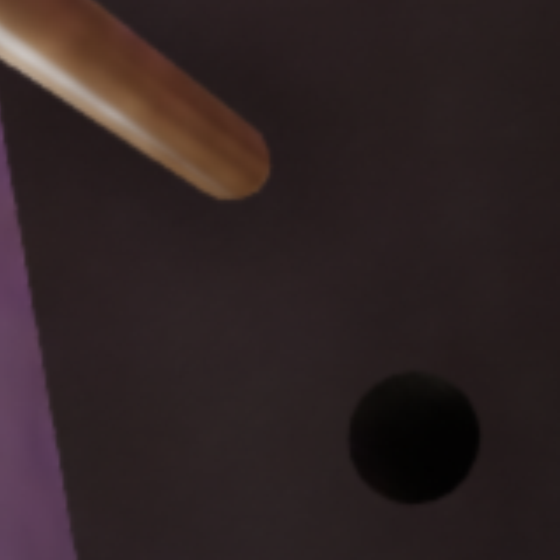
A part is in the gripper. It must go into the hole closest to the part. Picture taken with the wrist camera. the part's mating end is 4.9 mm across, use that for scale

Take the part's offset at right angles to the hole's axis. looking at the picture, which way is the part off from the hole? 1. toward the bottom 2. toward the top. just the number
2

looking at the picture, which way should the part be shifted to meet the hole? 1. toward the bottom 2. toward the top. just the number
1
